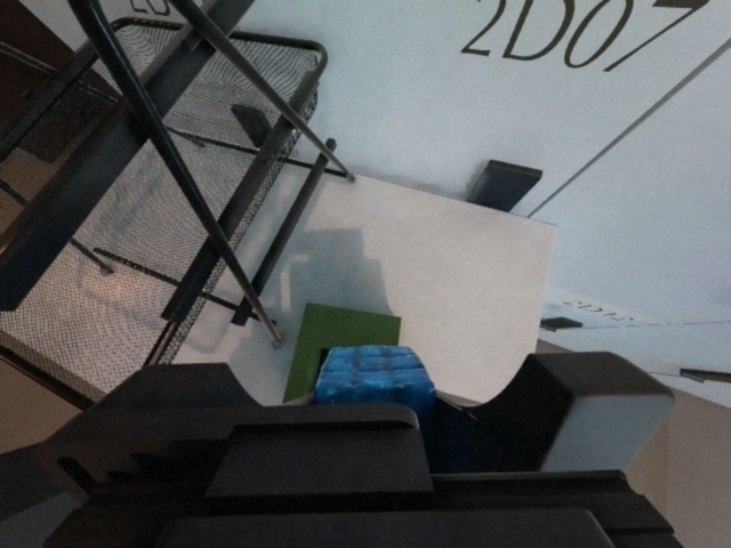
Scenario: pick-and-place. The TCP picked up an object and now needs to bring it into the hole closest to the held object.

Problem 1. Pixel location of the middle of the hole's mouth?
(340, 388)

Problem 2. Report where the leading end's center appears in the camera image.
(372, 384)

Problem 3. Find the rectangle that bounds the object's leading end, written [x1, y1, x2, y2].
[330, 344, 413, 425]

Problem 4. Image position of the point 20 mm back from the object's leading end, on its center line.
(372, 399)

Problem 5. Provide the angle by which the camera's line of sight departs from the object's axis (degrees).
26°

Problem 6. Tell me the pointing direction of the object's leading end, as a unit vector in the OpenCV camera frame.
[0.00, 0.03, 1.00]

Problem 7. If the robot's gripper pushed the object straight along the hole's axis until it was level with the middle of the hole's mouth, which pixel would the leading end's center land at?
(374, 376)

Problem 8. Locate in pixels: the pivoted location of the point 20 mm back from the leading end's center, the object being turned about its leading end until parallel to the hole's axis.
(370, 390)

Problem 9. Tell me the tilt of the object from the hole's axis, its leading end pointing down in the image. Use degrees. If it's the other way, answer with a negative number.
-15

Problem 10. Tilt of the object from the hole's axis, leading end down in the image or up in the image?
up

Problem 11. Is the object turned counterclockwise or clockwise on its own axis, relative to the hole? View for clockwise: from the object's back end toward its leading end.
counterclockwise

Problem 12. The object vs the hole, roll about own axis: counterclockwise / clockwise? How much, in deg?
counterclockwise, 10°

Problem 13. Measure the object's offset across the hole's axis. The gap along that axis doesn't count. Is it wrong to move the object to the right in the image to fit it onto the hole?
Yes

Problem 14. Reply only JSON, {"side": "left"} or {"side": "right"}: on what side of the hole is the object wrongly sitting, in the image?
{"side": "right"}

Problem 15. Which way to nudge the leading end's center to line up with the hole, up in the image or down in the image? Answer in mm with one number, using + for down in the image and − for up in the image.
10.2
